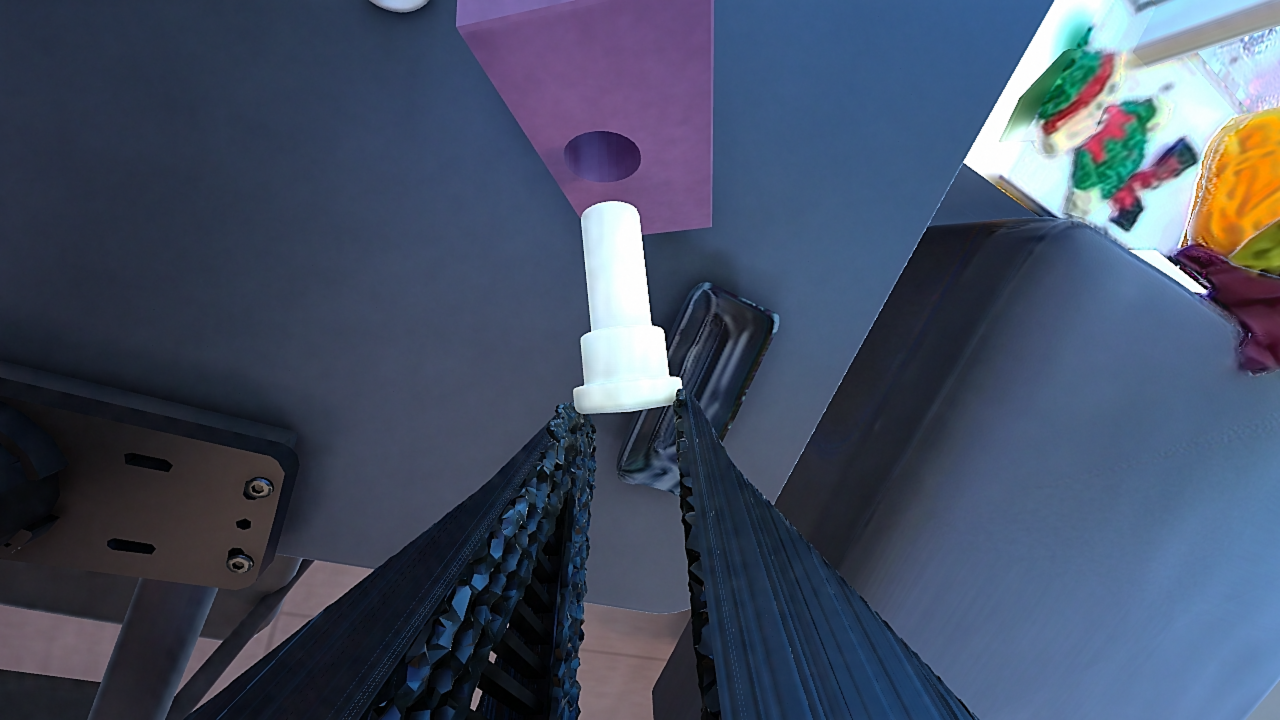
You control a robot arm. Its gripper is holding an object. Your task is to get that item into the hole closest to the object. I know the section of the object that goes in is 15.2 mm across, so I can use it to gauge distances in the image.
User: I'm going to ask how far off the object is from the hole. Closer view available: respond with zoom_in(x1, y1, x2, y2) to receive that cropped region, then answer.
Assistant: zoom_in(370, 70, 850, 550)
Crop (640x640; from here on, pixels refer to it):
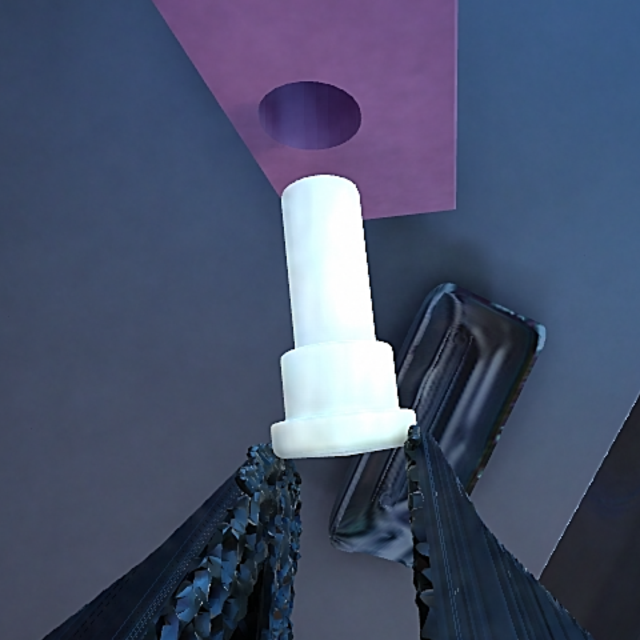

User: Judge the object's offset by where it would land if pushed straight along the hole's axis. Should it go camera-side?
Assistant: No.

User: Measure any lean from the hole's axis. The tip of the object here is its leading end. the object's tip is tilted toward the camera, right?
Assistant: yes

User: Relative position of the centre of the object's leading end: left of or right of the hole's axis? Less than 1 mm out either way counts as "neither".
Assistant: right

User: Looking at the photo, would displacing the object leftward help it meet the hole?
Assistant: Yes

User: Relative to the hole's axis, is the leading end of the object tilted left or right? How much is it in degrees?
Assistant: 5° left

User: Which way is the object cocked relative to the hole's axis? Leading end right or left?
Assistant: left
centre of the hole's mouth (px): (310, 118)
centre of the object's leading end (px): (319, 193)
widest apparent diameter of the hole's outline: 103 px
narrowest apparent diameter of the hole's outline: 68 px
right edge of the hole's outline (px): (361, 120)
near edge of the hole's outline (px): (309, 80)
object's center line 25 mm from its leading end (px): (332, 316)
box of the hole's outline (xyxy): [258, 81, 361, 149]
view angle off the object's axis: 62°
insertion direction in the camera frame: [-0.03, -0.99, 0.15]
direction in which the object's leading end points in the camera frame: [-0.11, -0.99, 0.12]

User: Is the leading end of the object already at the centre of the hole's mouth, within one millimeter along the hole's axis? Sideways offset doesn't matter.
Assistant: no
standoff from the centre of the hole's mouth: 18 mm
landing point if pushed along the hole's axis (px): (318, 112)
